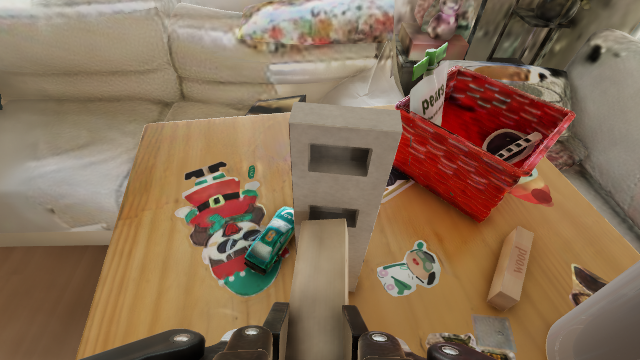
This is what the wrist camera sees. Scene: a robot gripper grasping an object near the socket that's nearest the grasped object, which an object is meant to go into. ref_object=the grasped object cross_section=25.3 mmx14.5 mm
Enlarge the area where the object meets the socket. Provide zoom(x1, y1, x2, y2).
zoom(220, 140, 440, 360)
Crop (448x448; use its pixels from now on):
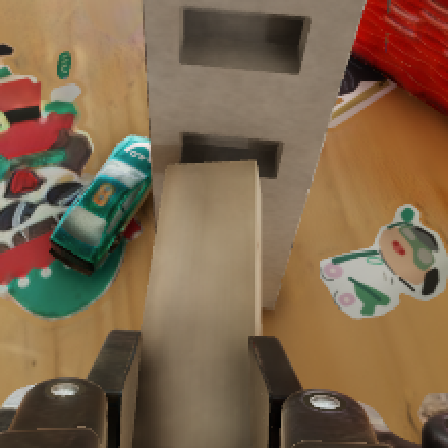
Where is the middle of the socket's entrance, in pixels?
(229, 156)
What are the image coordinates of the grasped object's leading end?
(214, 178)
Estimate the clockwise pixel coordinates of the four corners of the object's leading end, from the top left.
(166, 163), (256, 158), (261, 193), (175, 197)
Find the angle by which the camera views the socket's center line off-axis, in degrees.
55
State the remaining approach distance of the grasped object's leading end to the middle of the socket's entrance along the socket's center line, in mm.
8.4 mm
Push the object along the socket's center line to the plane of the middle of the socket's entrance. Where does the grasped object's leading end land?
(216, 154)
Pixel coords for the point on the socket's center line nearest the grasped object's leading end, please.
(227, 180)
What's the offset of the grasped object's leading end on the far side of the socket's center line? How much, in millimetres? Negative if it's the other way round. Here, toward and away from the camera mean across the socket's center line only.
-0.2
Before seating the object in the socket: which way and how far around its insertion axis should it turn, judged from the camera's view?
clockwise 11°
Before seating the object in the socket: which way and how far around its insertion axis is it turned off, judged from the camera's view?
counterclockwise 11°
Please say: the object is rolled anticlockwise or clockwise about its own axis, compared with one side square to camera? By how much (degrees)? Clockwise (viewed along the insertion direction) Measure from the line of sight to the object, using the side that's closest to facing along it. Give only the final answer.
11° anticlockwise
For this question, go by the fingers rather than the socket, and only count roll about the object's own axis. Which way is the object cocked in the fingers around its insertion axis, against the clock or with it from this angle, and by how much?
Against the clock, 11°
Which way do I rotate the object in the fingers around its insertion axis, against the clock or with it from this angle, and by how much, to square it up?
With the clock, 11°
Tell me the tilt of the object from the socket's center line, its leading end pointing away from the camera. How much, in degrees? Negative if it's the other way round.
9
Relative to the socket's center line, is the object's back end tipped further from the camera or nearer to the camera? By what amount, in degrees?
9° nearer
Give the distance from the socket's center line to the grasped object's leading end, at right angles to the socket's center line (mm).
3.7
